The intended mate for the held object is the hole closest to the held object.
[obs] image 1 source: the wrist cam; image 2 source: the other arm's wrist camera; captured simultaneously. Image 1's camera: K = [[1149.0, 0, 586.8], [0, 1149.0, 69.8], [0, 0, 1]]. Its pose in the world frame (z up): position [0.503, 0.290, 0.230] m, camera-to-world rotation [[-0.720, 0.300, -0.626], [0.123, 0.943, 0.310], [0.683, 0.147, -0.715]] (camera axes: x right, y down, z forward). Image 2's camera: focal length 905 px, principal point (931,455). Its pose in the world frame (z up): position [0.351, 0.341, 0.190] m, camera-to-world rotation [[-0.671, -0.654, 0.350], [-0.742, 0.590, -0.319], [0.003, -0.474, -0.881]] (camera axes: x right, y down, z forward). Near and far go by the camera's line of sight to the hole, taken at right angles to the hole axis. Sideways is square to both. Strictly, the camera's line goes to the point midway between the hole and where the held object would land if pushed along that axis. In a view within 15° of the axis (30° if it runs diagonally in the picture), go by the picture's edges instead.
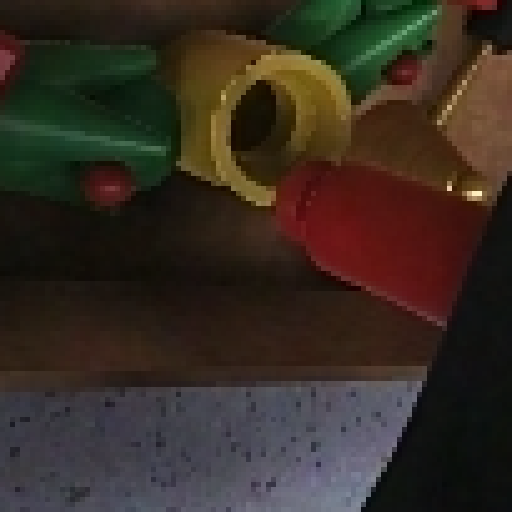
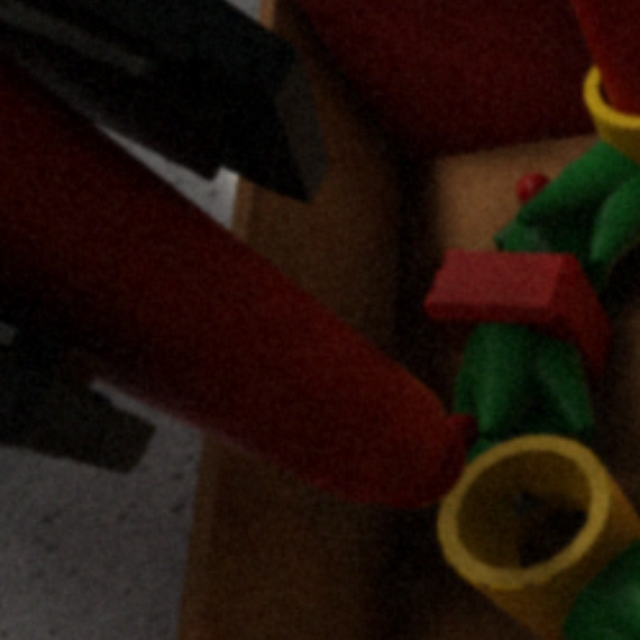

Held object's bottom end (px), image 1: (304,197)
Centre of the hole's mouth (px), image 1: (286,129)
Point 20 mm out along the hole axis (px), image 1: (356,155)
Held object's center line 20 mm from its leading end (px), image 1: (398,236)
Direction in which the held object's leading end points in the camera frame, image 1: [-0.77, -0.20, 0.60]
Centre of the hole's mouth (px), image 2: (524,507)
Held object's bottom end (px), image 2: (422,466)
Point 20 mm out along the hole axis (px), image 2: (459,437)
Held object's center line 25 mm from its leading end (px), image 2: (296,387)
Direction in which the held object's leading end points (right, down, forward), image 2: [-0.01, 0.33, 0.94]
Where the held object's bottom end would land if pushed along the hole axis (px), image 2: (466,507)
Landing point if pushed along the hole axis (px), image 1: (262,178)

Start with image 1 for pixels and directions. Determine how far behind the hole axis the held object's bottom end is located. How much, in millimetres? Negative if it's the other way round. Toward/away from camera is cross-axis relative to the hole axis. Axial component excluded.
-0.2

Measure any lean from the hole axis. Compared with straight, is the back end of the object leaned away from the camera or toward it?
Away from the camera

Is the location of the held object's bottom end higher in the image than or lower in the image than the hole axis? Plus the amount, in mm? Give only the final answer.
8.2 mm lower

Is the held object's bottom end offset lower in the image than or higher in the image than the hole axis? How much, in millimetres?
8.2 mm lower

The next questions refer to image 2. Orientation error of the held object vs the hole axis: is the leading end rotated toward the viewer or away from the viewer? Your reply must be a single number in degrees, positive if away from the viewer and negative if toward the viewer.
6

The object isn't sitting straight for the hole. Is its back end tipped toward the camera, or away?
Toward
